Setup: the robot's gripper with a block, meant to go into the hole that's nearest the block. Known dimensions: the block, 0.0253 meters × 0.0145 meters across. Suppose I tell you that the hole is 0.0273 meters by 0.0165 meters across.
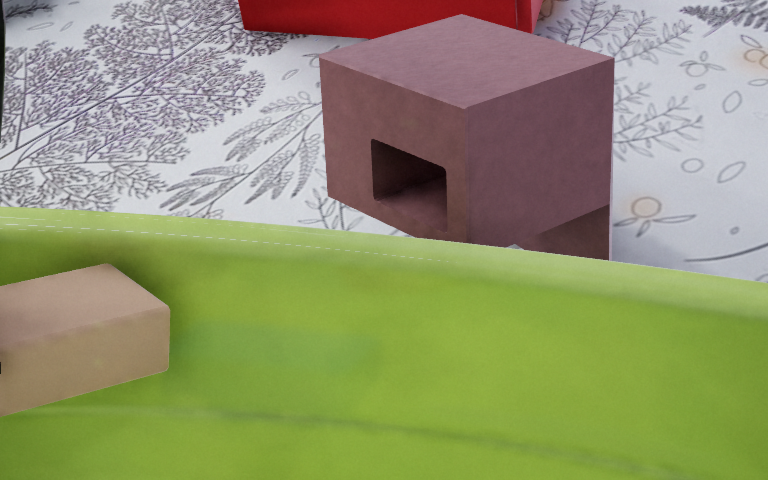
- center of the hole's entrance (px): (408, 184)
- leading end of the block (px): (139, 315)
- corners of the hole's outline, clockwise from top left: (370, 137), (446, 168), (447, 234), (373, 200)
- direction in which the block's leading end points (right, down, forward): [0.77, -0.18, 0.61]
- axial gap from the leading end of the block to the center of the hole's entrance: 75.4 mm
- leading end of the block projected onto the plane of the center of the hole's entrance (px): (417, 209)
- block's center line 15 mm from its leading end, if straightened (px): (73, 340)

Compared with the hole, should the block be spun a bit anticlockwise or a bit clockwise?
anticlockwise

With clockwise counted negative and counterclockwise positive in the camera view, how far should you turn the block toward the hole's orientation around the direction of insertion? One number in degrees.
+2°

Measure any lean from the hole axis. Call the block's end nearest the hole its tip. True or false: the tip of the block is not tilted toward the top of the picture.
True

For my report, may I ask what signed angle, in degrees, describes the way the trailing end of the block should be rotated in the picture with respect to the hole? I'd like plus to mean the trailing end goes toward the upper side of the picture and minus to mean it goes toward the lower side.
-6°

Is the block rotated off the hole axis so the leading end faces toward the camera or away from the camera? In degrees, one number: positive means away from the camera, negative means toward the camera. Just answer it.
+4

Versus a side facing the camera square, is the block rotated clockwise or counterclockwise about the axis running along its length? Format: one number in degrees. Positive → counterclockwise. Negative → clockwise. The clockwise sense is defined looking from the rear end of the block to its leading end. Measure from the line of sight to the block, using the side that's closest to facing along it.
-30
